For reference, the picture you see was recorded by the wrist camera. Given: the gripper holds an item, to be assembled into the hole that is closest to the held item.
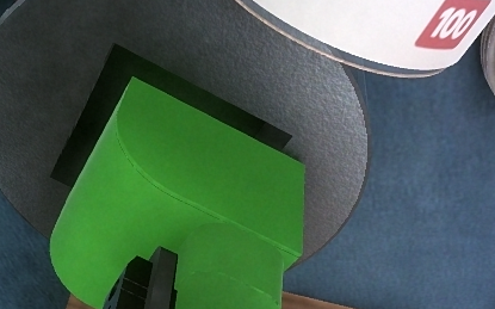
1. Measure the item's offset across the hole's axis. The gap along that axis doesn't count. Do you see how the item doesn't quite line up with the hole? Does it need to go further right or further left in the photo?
It needs to go further left.
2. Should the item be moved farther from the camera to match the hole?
No
